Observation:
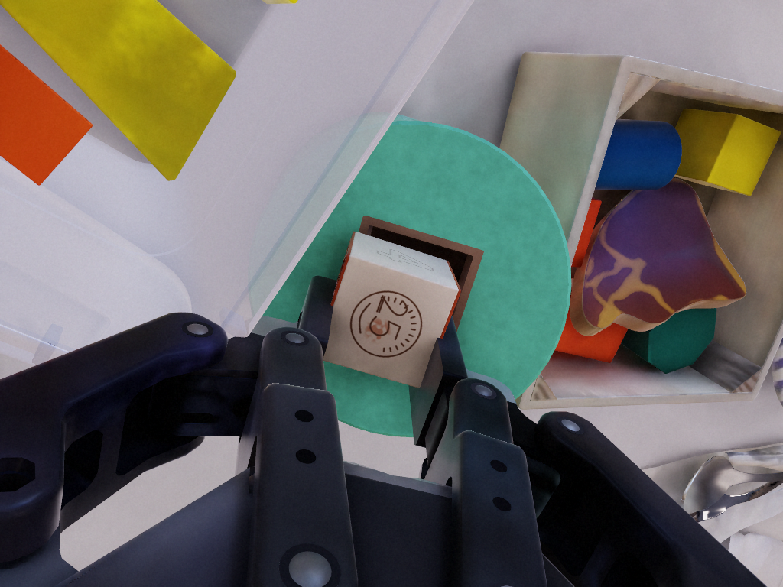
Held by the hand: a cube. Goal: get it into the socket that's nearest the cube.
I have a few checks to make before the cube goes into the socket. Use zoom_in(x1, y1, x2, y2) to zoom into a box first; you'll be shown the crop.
zoom_in(270, 180, 570, 480)
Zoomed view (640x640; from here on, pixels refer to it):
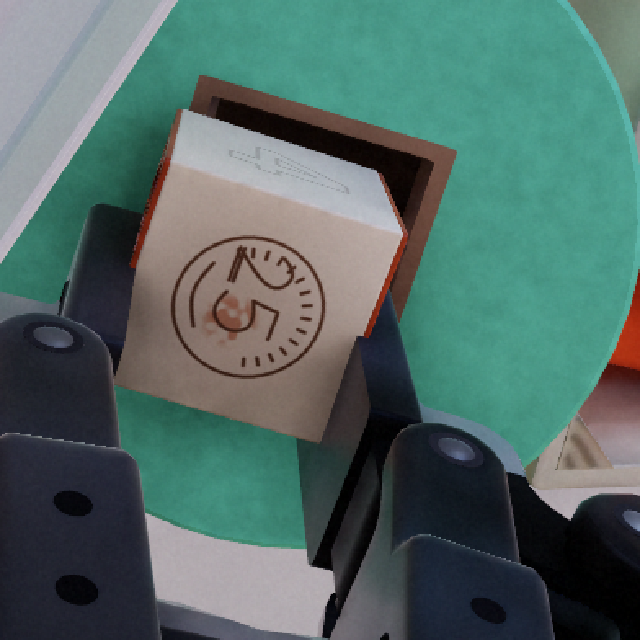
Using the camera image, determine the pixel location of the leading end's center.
(247, 234)
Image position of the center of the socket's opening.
(290, 232)
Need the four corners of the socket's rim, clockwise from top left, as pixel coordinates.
(210, 94), (435, 161), (368, 365), (152, 301)
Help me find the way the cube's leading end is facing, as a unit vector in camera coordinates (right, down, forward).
[-0.03, -0.30, 0.95]
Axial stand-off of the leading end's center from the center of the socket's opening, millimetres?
Unclear from nearly end-on: roughly 0 to 17 mm. A look from the side would settle it.
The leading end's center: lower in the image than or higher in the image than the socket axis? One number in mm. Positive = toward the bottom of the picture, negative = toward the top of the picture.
-0.2
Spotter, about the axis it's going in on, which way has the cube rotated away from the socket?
Clockwise
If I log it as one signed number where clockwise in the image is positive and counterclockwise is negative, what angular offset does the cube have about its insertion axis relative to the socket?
2.6°
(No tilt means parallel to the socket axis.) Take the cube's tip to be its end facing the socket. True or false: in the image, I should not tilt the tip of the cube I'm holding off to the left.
True
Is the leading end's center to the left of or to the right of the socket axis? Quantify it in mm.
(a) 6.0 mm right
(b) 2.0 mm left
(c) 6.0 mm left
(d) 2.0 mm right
c
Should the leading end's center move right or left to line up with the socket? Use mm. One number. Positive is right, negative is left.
6.0
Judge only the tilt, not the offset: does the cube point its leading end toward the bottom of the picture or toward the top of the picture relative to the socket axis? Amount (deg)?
up, 4.6°
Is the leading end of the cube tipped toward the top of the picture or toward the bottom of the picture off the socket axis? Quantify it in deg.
up, 4.6°
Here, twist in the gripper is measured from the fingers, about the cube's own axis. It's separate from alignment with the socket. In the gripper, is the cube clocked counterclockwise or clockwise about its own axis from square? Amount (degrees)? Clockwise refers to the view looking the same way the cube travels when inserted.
clockwise, 1.2°
